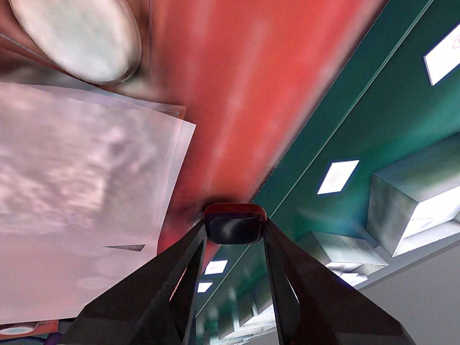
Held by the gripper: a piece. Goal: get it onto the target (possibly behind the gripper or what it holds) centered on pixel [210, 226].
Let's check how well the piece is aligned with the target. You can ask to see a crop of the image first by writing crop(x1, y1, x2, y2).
crop(150, 120, 300, 270)
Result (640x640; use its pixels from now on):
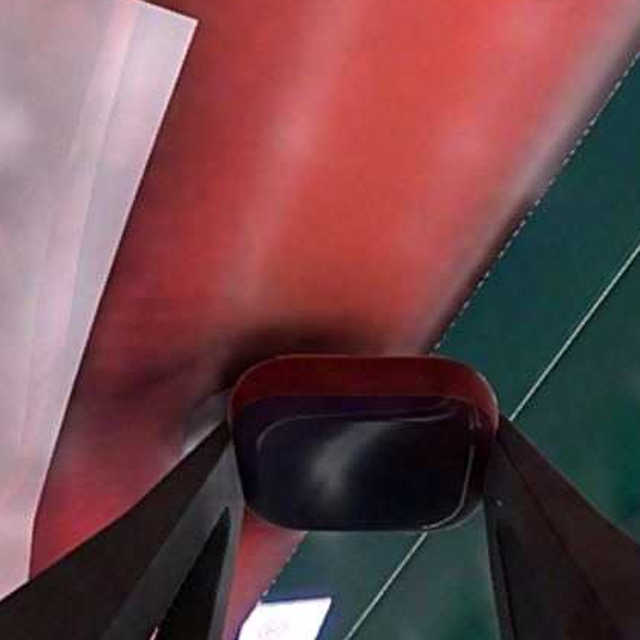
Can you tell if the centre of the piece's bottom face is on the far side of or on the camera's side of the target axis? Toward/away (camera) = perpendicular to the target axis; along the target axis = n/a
Camera's side
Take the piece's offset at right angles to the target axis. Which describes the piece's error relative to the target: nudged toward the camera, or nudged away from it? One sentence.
It's nudged toward the camera.
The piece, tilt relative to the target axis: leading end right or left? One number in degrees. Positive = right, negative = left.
11
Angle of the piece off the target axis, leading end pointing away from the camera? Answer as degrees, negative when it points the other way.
2
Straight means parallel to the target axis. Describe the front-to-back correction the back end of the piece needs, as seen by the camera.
Leaning away from the camera
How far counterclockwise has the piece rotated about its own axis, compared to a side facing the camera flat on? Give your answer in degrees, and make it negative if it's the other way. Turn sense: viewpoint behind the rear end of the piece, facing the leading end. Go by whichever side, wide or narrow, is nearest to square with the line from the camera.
0
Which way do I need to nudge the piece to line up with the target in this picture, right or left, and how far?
Left, 20.5 mm
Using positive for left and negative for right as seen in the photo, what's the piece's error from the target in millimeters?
-20.5 mm
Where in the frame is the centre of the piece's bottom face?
(361, 418)
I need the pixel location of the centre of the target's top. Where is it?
(257, 453)
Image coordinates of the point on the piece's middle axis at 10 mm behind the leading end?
(362, 468)
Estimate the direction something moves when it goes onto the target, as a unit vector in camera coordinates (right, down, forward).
[-0.18, -0.59, 0.79]
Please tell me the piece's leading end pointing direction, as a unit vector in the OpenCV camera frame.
[0.02, -0.58, 0.81]
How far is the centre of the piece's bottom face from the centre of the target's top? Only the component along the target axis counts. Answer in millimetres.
7.4 mm
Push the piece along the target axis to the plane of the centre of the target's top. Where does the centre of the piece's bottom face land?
(354, 386)
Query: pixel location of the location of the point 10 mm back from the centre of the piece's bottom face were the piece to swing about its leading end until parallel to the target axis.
(374, 468)
